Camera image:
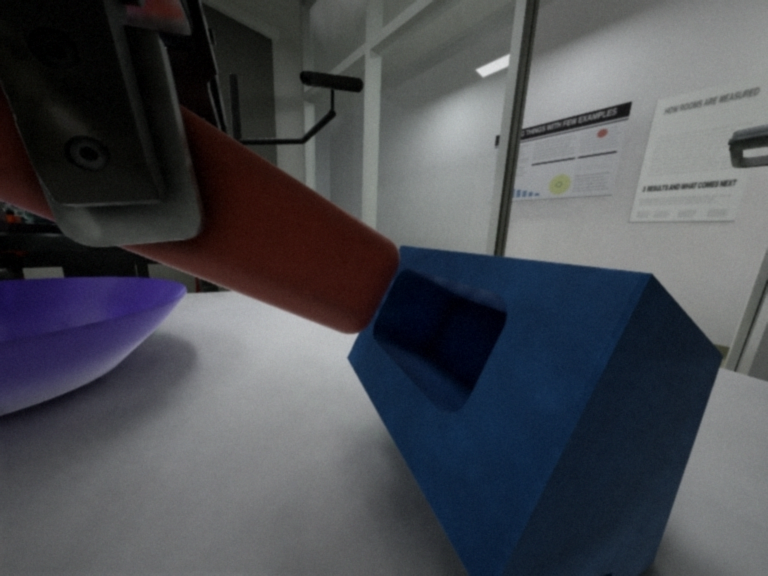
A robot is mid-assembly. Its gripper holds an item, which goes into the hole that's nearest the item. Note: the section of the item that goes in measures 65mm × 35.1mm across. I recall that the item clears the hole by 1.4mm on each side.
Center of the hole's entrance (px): x=419, y=321
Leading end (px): x=359, y=283
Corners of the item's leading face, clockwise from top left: x=354, y=252, x=407, y=259, x=368, y=335, x=330, y=298
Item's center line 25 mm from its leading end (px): x=306, y=256
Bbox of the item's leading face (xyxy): [330, 252, 407, 335]
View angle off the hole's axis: 54°
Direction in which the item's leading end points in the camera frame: [0.79, 0.42, 0.44]
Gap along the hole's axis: 2.01 cm
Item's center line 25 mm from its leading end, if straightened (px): x=304, y=258
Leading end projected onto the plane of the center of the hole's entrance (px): x=396, y=300
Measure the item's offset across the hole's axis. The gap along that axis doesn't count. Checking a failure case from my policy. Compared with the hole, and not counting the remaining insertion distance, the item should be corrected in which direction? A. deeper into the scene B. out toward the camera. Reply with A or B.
B
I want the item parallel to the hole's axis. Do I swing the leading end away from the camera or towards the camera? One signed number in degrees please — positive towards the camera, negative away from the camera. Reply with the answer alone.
0
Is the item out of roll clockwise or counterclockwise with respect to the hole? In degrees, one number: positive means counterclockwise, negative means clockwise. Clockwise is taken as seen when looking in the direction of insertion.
2
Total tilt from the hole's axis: 2°
